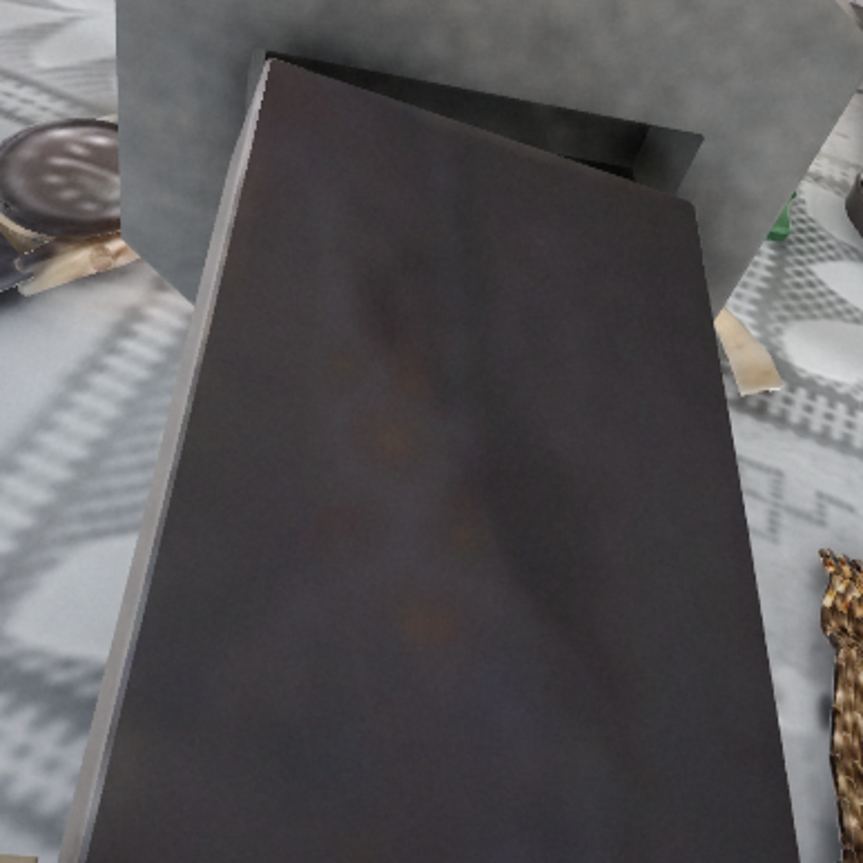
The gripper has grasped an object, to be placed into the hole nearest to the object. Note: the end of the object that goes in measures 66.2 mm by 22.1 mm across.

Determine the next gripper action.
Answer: Swing the object's rear end 3° right and 10° towards the camera, pivoting on its leading end. Turn it 11° counterclockwise, as seen from its rear end. Then guide it straight in.

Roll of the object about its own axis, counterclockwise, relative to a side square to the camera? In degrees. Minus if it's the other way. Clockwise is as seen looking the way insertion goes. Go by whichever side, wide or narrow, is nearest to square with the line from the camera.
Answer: -22

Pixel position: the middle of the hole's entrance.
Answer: x=467, y=156

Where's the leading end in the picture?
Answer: x=466, y=178

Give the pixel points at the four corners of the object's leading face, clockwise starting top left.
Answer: x=268, y=52, x=696, y=200, x=617, y=274, x=231, y=155

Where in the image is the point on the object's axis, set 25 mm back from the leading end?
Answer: x=458, y=322

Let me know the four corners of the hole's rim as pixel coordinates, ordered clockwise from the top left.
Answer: x=250, y=47, x=705, y=135, x=649, y=246, x=239, y=176

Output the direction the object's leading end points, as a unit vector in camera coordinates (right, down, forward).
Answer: [0.05, -0.80, 0.60]

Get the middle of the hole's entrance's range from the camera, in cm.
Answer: 14.1 cm

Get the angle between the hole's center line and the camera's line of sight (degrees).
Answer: 37

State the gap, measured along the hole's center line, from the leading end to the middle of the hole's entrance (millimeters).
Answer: 5.2

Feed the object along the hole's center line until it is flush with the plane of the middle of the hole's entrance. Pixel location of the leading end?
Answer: x=465, y=157
